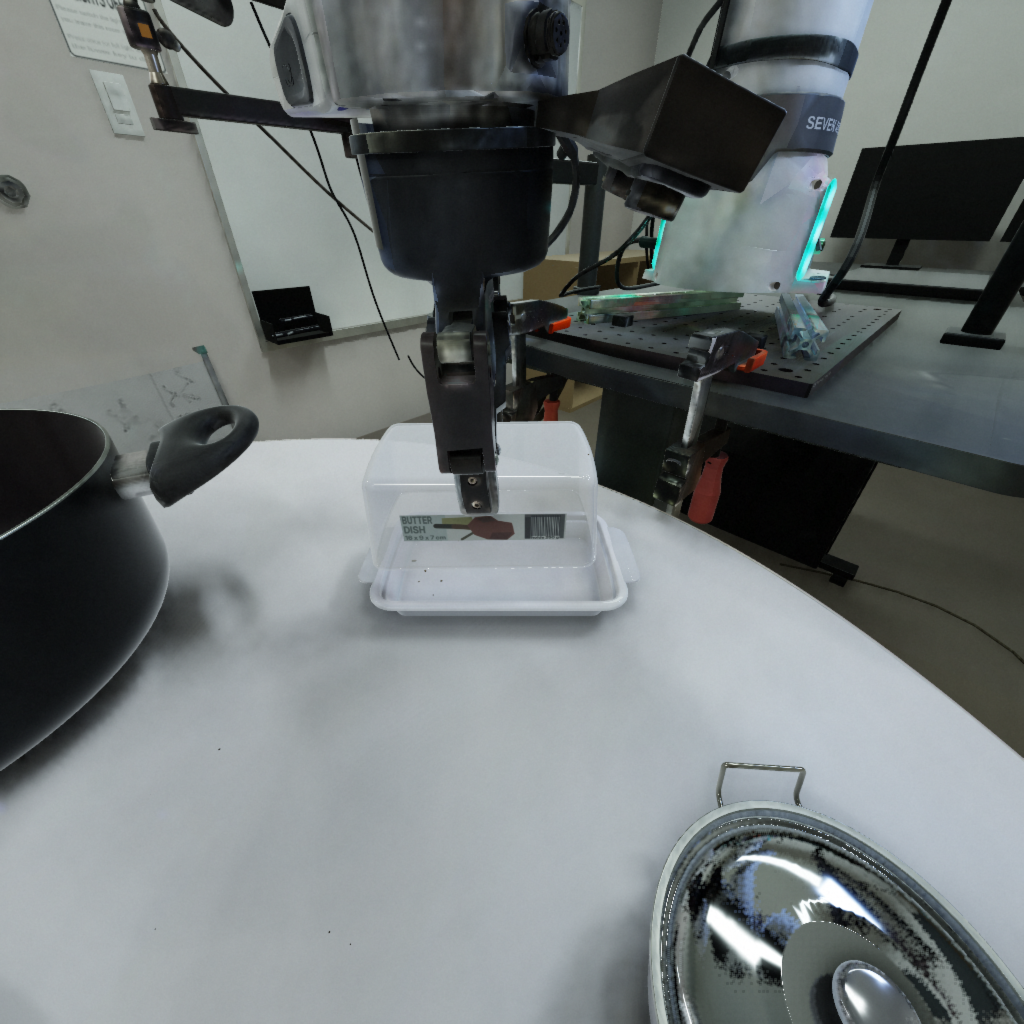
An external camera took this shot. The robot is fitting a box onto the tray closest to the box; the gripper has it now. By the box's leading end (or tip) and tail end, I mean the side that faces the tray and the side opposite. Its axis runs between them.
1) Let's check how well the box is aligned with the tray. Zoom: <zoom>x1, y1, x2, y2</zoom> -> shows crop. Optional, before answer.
<zoom>300, 310, 750, 760</zoom>
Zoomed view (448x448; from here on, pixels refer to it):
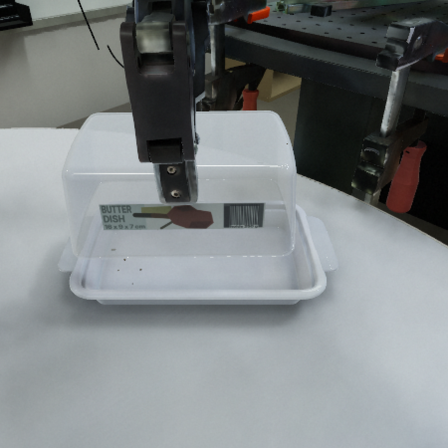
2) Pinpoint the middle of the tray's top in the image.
(199, 240)
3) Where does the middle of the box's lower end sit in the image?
(185, 214)
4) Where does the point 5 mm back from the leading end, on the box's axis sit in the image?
(185, 209)
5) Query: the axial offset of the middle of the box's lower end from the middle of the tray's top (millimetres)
7.5 mm
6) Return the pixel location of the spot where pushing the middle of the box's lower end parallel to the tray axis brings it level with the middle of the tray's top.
(186, 222)
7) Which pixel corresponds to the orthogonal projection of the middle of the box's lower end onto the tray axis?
(199, 232)
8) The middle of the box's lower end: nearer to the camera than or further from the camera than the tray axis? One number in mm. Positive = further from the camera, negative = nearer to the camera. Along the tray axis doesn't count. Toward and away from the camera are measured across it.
20.5
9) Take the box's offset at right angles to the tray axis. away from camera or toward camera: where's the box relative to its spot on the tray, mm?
away from camera, 20.5 mm
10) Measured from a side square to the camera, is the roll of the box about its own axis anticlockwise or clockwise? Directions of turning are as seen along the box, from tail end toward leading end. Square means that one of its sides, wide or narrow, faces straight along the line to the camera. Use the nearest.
clockwise
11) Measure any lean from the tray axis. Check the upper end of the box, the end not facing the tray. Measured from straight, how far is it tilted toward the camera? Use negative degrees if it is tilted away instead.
3.6°
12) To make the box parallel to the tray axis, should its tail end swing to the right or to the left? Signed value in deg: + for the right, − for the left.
1.0
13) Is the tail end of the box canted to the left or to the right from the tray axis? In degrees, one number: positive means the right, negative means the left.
-1.0
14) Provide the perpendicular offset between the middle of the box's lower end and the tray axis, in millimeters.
22.4 mm
